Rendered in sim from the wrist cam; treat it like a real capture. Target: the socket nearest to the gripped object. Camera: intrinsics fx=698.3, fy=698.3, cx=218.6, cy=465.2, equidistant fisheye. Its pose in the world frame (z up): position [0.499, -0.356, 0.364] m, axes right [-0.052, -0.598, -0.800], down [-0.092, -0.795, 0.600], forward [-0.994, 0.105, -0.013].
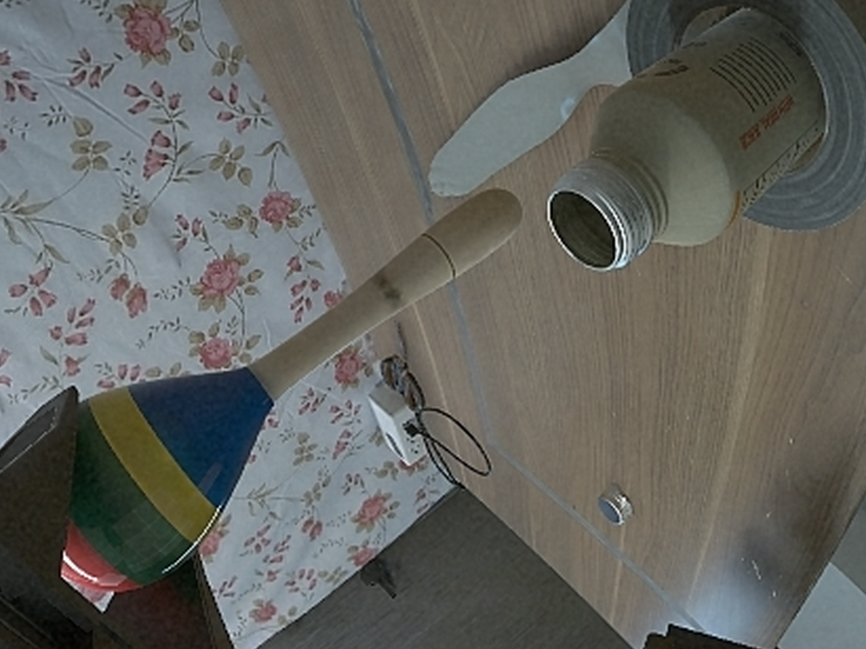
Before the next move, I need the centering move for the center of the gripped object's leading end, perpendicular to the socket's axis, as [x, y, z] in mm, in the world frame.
[-11.8, -19.3, 0.0]

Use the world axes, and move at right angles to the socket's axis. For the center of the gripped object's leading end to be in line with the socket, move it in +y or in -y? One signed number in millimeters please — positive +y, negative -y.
-19.3

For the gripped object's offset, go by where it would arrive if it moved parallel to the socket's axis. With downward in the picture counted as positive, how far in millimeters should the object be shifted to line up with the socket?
+20.4 mm

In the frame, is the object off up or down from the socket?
up

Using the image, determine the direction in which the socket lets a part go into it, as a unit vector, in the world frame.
[0.00, 0.00, -1.00]

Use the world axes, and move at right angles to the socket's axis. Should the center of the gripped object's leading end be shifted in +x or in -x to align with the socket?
-x

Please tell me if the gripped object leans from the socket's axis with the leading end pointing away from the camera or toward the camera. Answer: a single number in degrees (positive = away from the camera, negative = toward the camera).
-4

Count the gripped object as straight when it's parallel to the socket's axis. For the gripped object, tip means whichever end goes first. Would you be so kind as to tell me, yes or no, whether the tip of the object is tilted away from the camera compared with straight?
No

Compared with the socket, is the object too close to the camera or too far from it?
Too close
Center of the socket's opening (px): [581, 230]
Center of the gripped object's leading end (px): [515, 200]
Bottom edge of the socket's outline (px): [607, 266]
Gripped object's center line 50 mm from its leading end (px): [396, 286]
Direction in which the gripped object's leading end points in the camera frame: [0.80, -0.59, -0.06]
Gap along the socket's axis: 21.1 mm
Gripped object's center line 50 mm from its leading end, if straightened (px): [399, 283]
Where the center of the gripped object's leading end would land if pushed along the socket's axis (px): [557, 170]
